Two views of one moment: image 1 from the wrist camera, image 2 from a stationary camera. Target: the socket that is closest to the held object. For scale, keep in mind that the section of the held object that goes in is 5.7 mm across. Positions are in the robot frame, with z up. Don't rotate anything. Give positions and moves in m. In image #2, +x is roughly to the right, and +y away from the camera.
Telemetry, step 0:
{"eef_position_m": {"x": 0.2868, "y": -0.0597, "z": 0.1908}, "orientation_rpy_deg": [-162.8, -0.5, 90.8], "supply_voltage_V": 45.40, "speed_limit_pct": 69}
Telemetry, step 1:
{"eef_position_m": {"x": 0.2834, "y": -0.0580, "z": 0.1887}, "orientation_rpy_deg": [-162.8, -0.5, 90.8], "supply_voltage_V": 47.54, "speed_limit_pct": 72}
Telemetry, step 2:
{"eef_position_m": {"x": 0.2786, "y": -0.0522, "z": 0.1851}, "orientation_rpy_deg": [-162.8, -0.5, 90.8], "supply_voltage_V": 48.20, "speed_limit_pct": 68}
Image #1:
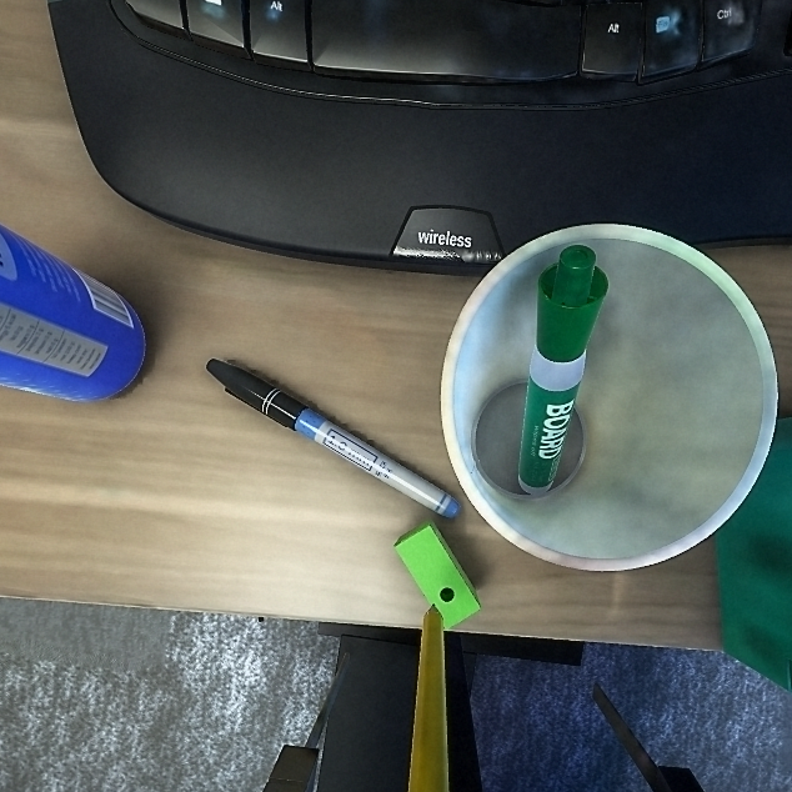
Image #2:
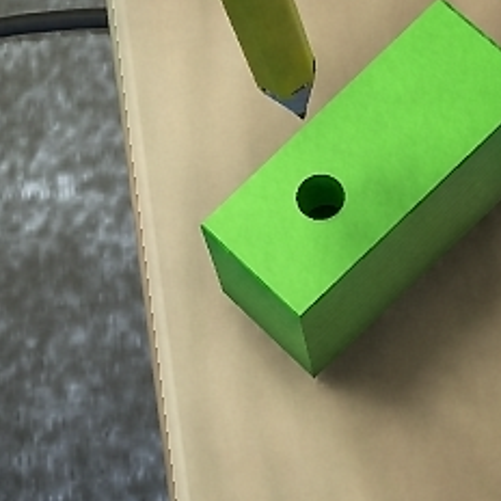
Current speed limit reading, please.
68%
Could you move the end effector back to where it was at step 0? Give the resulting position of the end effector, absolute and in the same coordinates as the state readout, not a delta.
{"x": 0.2868, "y": -0.0597, "z": 0.1908}
